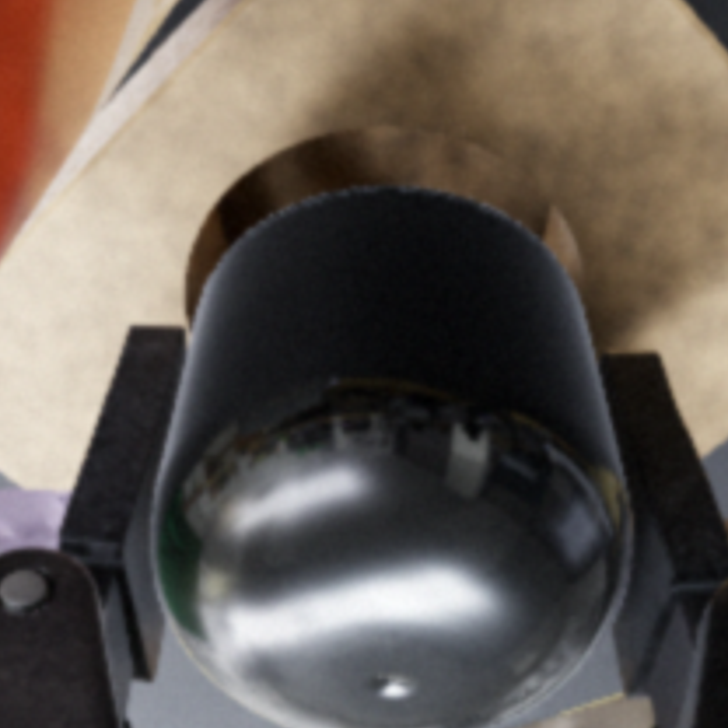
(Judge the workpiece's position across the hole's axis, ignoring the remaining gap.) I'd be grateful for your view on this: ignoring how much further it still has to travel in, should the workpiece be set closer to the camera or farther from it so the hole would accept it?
closer
